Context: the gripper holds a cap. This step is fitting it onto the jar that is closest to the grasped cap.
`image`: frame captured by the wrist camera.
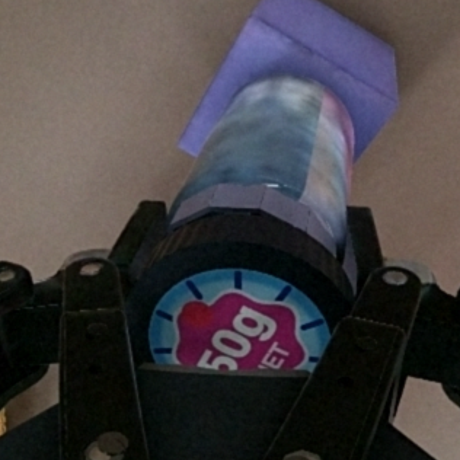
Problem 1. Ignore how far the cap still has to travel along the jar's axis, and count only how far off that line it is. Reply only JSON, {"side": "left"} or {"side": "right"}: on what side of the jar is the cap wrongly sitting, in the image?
{"side": "right"}

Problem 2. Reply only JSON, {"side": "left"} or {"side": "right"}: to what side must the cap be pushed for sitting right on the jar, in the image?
{"side": "left"}

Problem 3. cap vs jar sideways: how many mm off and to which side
2.3 mm, right

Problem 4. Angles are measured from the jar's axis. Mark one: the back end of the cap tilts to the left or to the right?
right

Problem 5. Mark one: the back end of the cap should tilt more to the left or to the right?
left

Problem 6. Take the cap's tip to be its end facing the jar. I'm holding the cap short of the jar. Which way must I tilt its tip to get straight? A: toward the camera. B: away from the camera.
A

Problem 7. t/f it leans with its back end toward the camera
true

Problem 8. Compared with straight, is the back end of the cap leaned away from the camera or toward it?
Toward the camera
